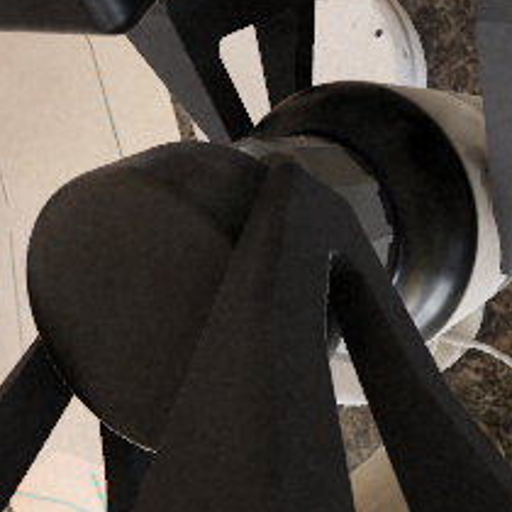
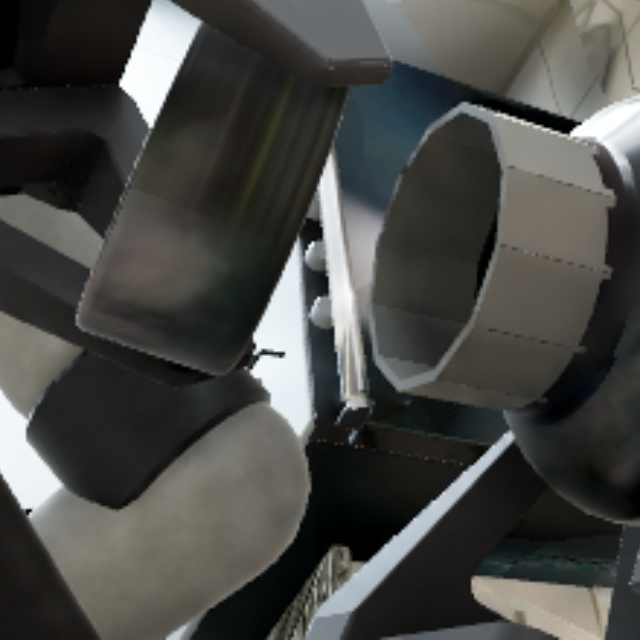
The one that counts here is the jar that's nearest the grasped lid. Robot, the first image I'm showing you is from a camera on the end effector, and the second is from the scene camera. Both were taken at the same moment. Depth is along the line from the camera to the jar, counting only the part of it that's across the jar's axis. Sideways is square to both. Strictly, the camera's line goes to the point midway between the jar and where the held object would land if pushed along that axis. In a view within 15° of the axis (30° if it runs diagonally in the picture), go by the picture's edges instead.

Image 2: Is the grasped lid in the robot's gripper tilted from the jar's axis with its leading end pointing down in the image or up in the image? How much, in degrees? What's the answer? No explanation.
down, 6°

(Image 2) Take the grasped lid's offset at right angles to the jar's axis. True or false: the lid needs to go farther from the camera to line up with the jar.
False

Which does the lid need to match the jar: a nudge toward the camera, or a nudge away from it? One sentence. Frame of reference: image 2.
It needs a nudge toward the camera.

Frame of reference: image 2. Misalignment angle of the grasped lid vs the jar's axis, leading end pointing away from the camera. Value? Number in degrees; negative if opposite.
-11

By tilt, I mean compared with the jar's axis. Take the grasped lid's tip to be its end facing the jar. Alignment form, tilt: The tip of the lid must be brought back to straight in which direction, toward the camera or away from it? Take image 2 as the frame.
The tip must be brought back 11° away from the camera.

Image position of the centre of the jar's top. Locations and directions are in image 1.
[254, 246]

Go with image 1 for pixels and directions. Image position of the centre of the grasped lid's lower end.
[214, 277]

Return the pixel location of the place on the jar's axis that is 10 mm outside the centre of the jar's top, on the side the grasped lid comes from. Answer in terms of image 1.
[222, 253]

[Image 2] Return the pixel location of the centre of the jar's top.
[430, 242]

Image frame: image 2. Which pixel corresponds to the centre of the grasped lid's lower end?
[290, 212]

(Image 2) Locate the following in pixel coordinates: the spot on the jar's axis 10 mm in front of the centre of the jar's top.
[364, 226]

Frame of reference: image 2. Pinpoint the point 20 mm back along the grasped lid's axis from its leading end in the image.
[148, 159]

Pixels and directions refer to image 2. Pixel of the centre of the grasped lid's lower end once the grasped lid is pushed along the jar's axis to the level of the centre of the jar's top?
[414, 242]

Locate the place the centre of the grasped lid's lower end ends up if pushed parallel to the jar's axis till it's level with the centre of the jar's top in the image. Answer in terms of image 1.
[276, 260]
